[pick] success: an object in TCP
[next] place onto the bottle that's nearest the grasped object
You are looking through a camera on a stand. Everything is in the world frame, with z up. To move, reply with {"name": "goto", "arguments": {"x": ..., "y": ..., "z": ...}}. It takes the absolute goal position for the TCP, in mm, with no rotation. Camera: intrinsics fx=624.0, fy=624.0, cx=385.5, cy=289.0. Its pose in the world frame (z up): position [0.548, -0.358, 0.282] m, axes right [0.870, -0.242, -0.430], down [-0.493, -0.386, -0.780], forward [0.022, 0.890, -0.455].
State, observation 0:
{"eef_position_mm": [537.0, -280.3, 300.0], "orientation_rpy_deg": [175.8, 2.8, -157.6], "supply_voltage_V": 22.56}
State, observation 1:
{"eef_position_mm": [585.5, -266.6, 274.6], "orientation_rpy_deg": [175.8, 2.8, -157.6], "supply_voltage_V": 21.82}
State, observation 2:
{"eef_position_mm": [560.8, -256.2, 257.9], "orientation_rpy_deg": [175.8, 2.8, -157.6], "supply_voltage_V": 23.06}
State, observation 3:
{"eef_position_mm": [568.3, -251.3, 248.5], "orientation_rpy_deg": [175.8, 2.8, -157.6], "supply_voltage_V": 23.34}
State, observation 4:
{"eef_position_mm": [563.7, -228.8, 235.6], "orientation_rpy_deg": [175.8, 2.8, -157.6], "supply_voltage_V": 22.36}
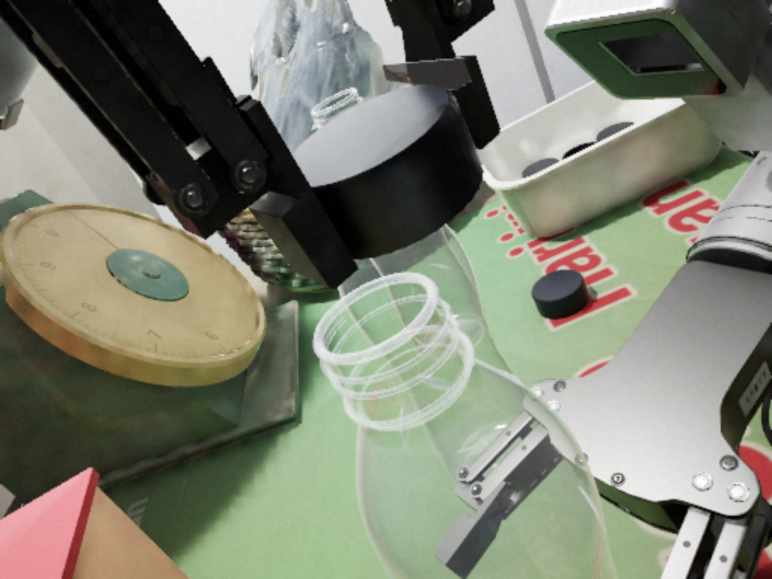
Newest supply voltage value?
22.36 V
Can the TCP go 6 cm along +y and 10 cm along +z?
{"name": "goto", "arguments": {"x": 563.7, "y": -168.8, "z": 335.6}}
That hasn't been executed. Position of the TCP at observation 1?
[585.5, -266.6, 274.6]
